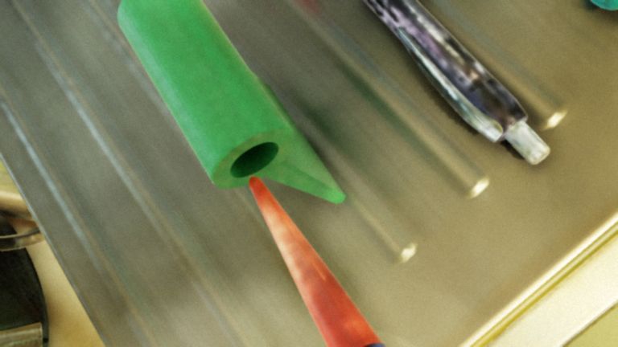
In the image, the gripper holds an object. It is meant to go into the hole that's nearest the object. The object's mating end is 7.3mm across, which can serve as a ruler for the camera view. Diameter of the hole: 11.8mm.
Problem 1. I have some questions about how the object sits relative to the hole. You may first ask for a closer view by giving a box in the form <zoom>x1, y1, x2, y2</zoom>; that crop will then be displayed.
<zoom>140, 90, 350, 300</zoom>
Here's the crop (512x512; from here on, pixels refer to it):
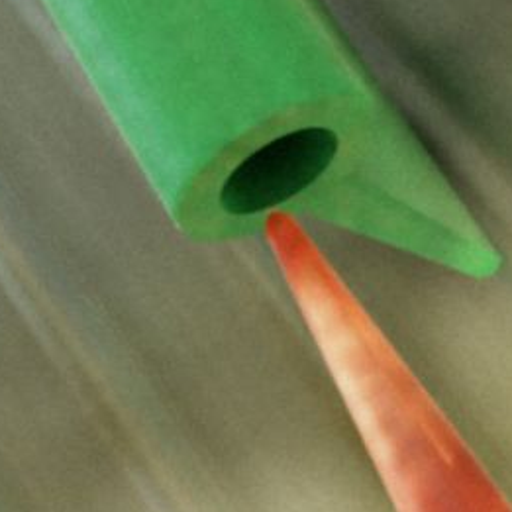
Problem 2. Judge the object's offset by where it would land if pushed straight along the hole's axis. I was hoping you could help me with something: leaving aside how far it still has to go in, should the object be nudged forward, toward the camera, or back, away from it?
forward
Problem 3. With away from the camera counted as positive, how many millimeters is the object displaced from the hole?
2 mm
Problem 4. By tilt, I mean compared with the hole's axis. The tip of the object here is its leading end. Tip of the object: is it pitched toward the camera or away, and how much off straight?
Away, 22°
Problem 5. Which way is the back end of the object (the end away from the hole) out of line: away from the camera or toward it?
Toward it
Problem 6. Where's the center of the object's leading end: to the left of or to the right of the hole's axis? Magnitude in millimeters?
3 mm left
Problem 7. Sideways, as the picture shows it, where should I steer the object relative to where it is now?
Further right
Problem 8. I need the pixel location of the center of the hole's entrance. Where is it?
(279, 171)
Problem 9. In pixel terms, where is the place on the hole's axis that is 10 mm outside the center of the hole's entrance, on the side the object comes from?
(337, 261)
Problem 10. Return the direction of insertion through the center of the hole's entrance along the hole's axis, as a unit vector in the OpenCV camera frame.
[-0.52, -0.77, 0.36]
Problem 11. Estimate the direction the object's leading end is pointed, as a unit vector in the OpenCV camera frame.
[-0.44, -0.59, 0.68]
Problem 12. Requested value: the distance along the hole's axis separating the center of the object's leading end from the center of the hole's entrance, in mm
1
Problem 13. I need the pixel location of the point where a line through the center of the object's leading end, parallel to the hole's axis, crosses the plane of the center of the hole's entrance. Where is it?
(259, 194)
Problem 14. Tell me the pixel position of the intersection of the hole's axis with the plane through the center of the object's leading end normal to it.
(287, 183)
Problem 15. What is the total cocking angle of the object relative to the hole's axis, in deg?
22
